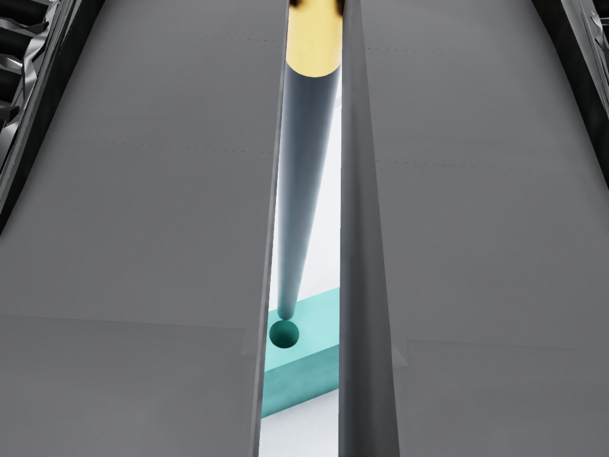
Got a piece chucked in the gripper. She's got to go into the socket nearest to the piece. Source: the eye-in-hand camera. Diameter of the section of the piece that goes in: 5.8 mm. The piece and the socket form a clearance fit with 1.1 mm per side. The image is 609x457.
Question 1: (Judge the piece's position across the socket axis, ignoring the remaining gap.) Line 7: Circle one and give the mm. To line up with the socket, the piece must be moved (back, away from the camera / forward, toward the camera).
Forward, toward the camera, 4.4 mm
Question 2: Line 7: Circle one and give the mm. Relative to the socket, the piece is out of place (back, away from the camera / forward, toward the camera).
Back, away from the camera, 4.4 mm
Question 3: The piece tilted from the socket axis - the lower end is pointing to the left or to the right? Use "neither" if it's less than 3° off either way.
neither
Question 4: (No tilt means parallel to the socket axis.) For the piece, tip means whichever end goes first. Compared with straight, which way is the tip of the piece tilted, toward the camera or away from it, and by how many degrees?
Away from the camera, 6°
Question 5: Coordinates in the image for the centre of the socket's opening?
(284, 334)
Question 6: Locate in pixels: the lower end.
(285, 314)
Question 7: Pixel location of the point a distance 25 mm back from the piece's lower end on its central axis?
(289, 281)
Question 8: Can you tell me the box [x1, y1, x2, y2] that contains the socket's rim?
[269, 320, 299, 348]
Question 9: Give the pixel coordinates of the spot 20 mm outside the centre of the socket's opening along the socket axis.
(287, 302)
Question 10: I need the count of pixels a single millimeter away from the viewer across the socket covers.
3.5
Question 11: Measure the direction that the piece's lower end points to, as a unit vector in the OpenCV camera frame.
[-0.06, 0.41, 0.91]
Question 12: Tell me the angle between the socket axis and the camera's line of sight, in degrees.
22
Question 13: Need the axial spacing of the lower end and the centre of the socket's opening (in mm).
3.0
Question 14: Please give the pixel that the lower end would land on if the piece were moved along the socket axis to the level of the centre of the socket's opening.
(285, 318)
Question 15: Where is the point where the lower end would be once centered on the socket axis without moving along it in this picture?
(284, 329)
